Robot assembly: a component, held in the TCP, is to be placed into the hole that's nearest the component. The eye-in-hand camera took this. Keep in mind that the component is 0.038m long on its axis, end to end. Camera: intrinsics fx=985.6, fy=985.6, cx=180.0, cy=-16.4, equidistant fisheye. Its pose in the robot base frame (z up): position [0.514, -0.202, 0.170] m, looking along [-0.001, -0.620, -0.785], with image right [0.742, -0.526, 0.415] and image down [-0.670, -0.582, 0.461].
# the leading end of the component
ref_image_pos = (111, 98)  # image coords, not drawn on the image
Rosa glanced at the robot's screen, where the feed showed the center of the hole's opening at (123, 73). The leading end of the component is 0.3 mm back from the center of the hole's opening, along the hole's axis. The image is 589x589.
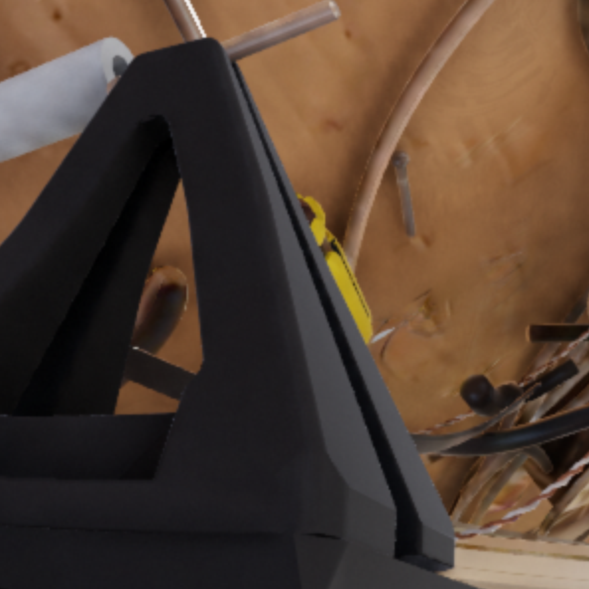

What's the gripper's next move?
Swing the component's rear end 4 deg toward the viewer, pivoting on its leading end. Shift the component 3.0 mm toward the top of the picture and 7.7 mm away from the viewer. Then slide it straight in.
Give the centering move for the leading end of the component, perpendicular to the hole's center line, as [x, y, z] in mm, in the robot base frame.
[3.4, -3.5, -6.6]
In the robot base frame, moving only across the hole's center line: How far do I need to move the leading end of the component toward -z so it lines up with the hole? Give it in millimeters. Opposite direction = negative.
6.6
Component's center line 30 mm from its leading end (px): (287, 26)
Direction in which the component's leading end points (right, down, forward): [-0.87, 0.39, 0.30]
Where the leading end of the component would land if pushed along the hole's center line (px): (110, 99)
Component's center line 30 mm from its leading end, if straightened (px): (285, 30)
